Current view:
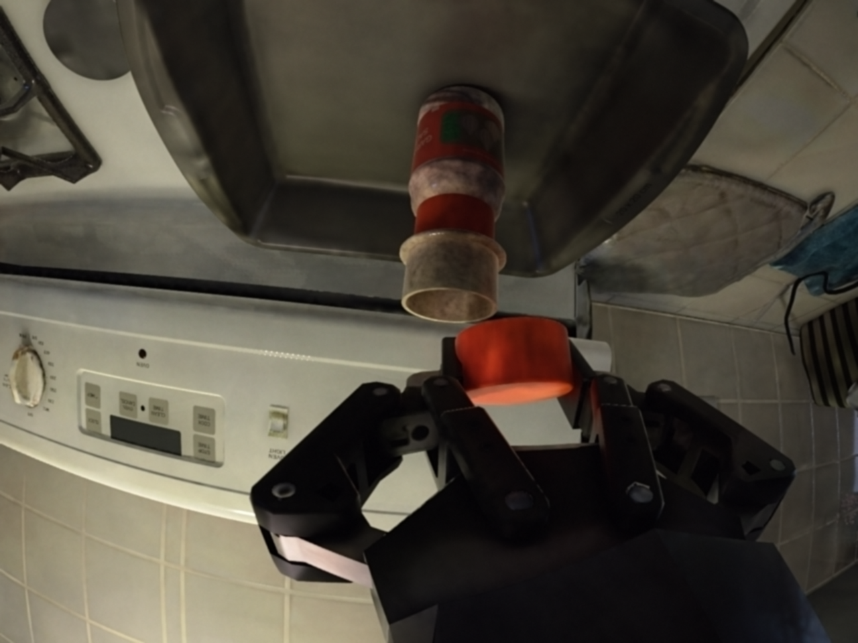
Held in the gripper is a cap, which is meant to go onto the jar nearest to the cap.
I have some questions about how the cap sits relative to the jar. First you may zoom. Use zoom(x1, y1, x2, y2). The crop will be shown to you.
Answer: zoom(320, 160, 730, 570)
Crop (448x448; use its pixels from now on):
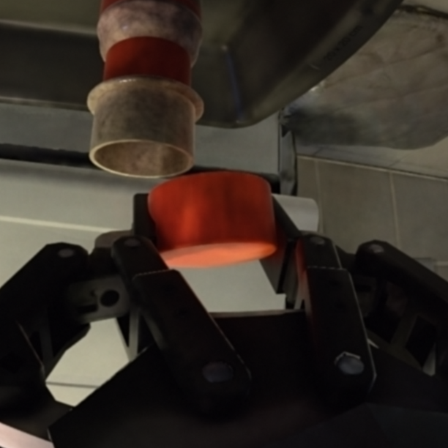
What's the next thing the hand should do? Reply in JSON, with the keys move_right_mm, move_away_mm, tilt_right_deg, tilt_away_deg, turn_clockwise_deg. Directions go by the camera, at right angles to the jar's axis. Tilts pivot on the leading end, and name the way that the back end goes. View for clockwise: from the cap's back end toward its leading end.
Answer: {"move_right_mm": -24.8, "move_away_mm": 1.7, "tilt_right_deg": -5, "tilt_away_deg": 2, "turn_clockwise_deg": 0}
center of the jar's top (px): [141, 161]
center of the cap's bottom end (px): [209, 194]
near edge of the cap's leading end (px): [215, 171]
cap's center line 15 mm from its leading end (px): [212, 235]
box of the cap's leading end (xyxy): [147, 171, 270, 211]
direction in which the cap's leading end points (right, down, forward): [-0.01, -0.93, 0.36]
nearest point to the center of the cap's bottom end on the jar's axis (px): [139, 192]
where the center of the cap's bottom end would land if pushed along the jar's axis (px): [209, 161]
